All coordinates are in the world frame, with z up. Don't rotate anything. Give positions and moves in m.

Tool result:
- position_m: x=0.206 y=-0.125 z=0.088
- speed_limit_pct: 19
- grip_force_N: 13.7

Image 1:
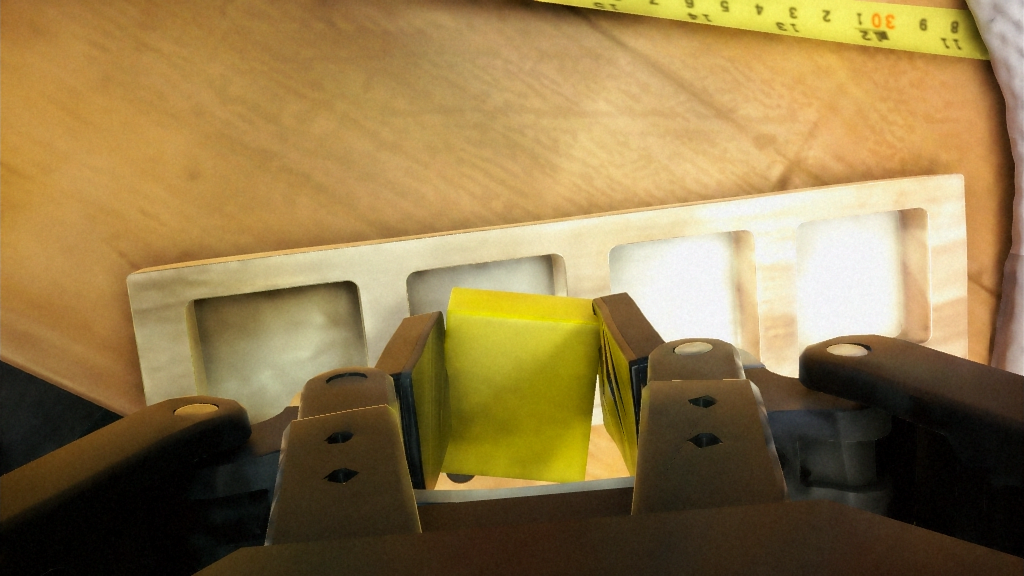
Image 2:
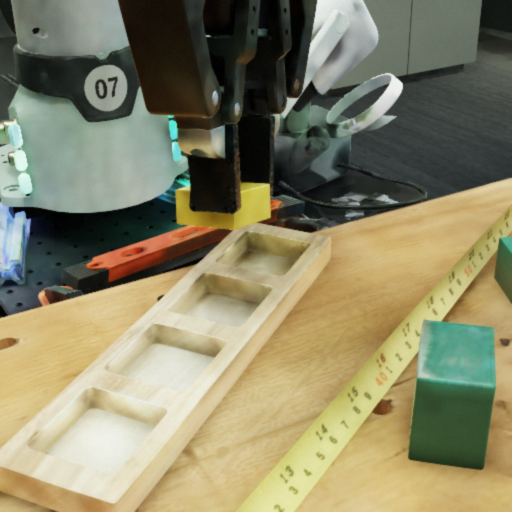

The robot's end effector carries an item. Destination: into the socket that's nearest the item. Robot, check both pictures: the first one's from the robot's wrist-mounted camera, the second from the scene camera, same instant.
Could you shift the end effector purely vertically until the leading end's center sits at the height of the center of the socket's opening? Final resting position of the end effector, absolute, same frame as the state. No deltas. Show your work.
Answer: Now at x=0.206 y=-0.125 z=0.088
Move by x=0.000 y=0.000 z=-0.040
x: 0.206 + 0.000 = 0.206
y: -0.125 + 0.000 = -0.125
z: 0.088 - 0.040 = 0.048
So: x=0.206 y=-0.125 z=0.048
